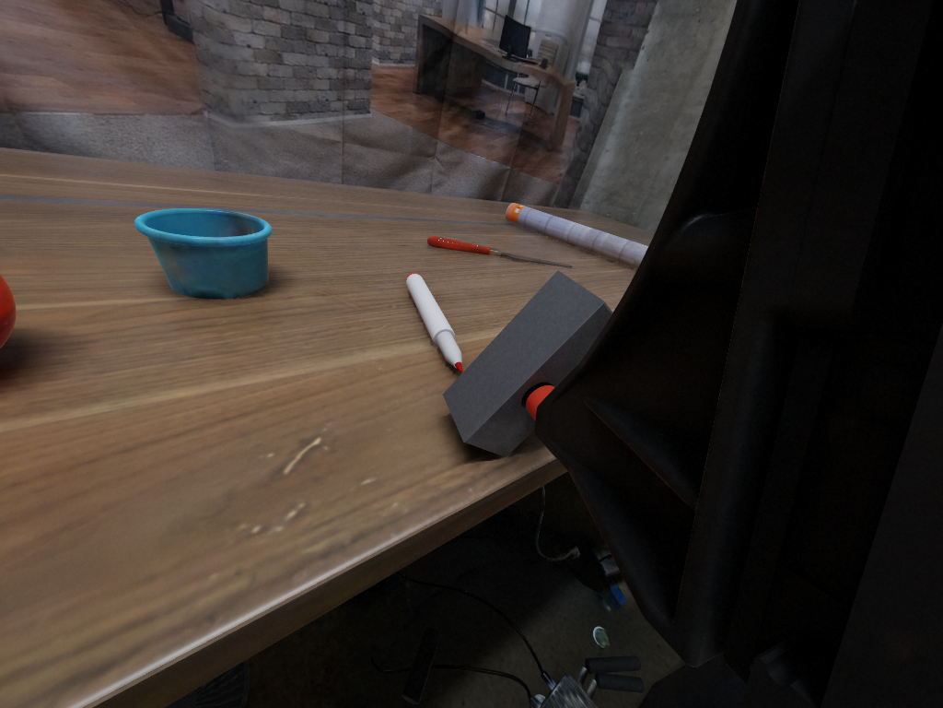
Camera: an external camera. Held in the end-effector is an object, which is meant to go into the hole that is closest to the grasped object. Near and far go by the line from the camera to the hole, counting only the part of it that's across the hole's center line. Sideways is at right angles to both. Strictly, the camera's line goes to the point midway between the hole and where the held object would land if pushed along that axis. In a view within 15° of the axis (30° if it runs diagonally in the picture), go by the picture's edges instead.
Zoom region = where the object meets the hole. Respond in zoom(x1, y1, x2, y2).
zoom(480, 330, 580, 430)
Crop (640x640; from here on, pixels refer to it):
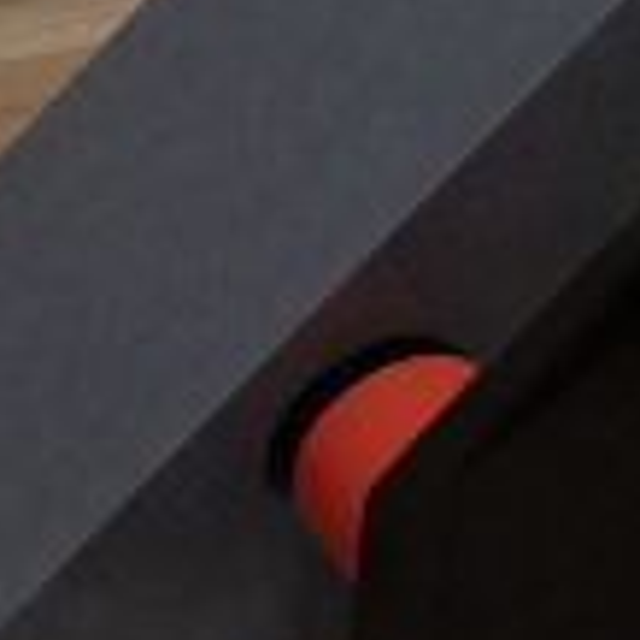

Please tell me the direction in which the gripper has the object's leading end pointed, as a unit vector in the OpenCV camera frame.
[-0.34, -0.57, 0.75]

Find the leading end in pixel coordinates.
(392, 440)

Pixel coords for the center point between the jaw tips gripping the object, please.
(478, 559)

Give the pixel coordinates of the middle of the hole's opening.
(371, 429)

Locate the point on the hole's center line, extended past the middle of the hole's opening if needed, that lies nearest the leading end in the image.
(388, 450)

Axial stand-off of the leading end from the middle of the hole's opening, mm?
2.2 mm

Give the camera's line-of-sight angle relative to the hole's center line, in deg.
54°

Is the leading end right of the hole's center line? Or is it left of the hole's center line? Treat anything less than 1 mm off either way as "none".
none

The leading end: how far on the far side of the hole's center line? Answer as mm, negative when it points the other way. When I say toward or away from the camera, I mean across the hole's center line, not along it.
-0.6
